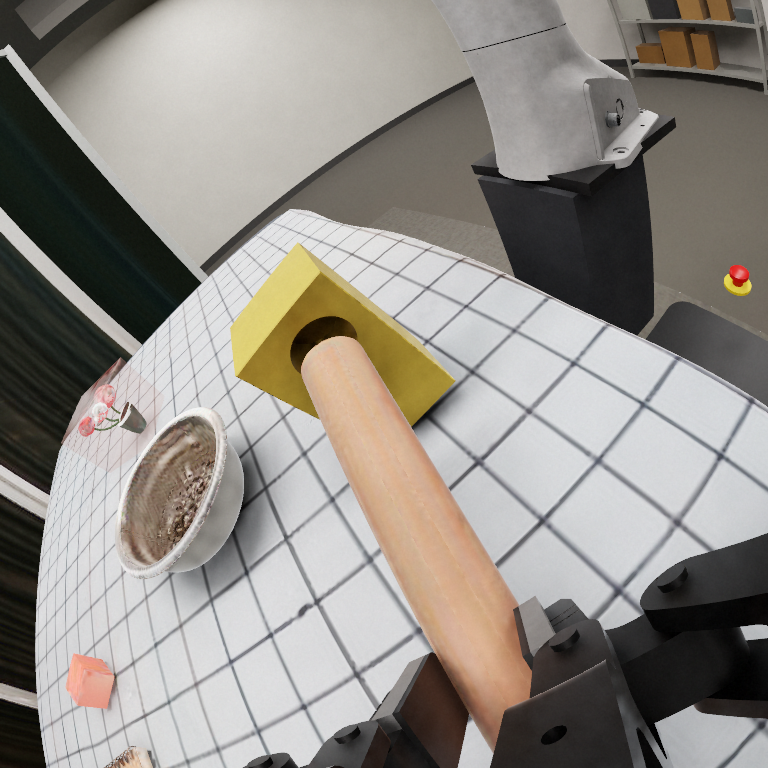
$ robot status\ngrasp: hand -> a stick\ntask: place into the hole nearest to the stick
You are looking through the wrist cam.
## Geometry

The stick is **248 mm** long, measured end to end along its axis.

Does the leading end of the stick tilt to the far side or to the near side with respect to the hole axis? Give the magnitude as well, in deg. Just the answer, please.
near side, 12.7°
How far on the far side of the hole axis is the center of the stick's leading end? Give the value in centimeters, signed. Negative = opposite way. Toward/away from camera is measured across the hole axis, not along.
-0.64
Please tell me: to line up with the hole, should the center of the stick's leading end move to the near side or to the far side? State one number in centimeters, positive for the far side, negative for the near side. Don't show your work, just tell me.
0.64
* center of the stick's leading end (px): [329, 358]
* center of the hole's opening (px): [324, 348]
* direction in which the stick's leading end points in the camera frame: [-0.42, -0.70, 0.58]
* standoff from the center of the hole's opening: 1.82 cm
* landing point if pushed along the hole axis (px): [318, 337]
